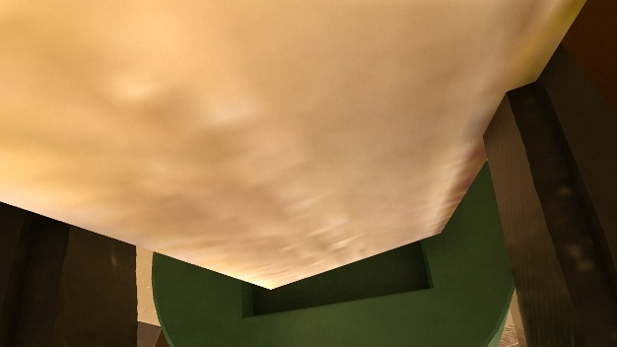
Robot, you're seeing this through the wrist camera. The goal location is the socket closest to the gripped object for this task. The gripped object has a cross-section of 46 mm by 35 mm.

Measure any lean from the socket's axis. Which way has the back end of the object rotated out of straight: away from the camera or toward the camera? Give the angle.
Toward the camera, 21°
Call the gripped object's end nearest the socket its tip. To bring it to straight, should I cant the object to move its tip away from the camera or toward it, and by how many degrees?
Tip toward the camera, 21°
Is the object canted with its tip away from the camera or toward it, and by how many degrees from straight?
Tip away from the camera, 21°
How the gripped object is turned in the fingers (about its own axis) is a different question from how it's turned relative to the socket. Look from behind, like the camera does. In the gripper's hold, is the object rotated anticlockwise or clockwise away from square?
It's rotated anticlockwise by 10 degrees.
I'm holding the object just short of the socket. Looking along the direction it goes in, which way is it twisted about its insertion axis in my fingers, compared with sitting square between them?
Counterclockwise
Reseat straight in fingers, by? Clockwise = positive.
+10°
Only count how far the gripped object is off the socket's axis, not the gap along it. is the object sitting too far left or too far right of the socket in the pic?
too far right
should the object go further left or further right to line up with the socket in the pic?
further left
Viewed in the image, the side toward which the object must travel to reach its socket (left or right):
Left
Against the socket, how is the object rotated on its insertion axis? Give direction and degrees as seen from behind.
Anticlockwise 9°
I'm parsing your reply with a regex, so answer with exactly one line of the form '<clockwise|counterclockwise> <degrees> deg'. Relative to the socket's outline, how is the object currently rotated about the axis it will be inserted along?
counterclockwise 9 deg
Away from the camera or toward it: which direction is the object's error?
Away from the camera.
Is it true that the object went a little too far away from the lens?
Yes
